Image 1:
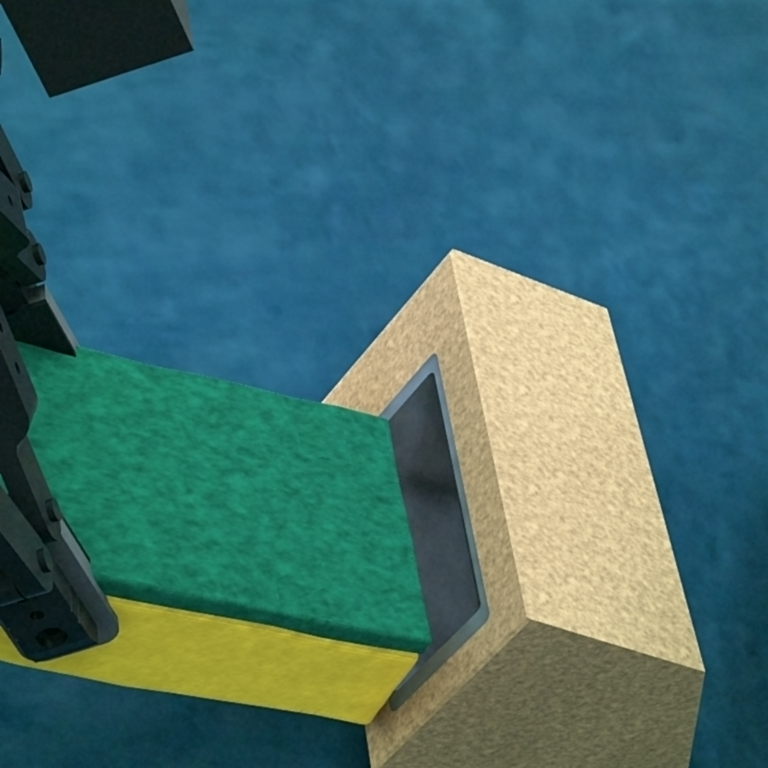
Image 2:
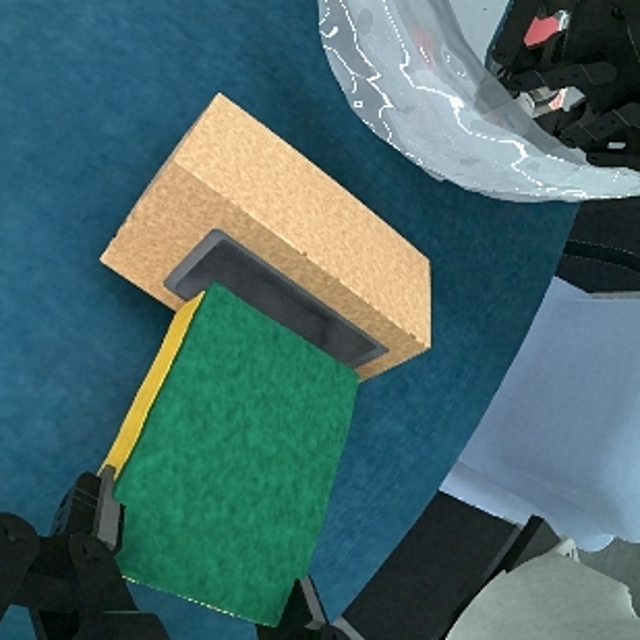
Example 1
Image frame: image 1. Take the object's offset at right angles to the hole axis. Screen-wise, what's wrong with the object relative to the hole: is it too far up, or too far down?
It's too far down on the screen.
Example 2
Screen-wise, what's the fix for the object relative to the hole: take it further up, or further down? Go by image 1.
Take it further up on the screen.
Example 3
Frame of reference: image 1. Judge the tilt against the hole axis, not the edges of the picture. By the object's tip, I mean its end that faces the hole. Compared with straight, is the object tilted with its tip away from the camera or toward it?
It's tilted with its tip toward the camera.
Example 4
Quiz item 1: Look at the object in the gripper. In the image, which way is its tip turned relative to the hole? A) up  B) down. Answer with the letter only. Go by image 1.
A
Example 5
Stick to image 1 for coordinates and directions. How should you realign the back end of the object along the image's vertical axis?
Tilt it up
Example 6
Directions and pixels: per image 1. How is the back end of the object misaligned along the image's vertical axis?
Tilted down
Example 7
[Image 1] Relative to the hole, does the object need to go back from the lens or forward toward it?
Forward toward the lens, 3 mm.
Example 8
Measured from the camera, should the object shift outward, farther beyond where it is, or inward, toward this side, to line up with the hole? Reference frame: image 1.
Inward
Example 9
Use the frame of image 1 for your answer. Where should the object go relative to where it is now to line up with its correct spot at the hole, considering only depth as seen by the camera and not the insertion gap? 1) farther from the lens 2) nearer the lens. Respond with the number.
2
